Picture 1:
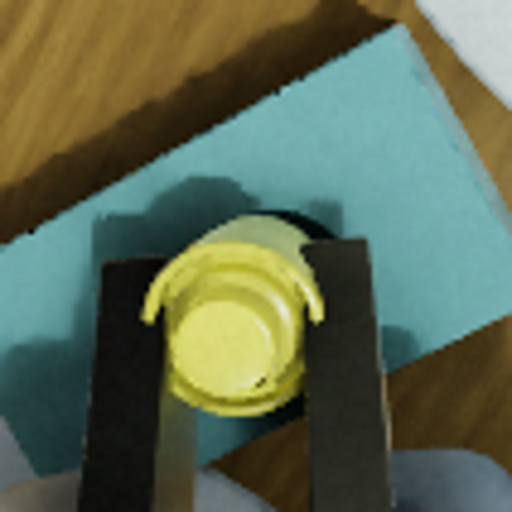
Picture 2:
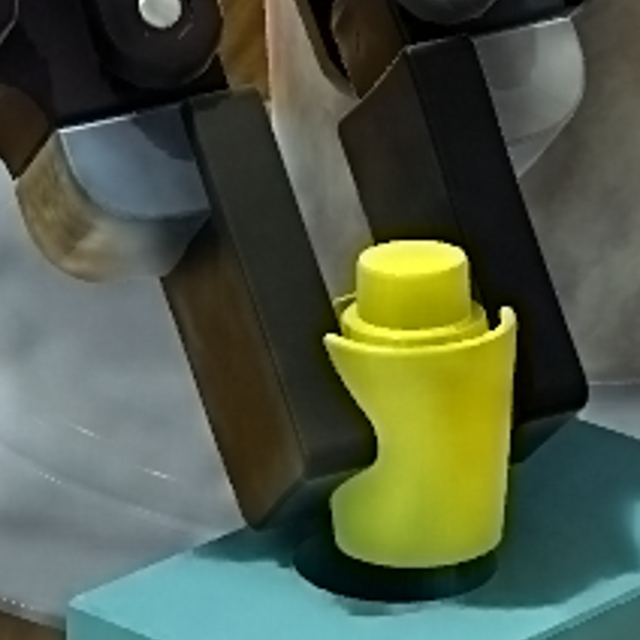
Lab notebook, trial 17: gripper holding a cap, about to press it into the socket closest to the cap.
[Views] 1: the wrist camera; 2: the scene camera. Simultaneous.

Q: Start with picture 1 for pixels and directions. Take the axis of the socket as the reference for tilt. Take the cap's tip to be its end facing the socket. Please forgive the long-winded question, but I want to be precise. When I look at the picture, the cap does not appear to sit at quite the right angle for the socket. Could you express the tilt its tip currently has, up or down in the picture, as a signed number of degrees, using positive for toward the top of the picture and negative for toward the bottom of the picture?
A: +2°

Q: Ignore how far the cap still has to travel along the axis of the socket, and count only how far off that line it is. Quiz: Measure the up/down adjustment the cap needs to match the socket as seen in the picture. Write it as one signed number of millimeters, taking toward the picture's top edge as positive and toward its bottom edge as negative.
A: -2 mm

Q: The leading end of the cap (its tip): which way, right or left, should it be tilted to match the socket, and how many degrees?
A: Right, 2°

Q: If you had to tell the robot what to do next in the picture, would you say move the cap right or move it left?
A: I'd say move it right.

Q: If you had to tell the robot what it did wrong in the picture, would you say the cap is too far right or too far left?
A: I'd say it's too far left.
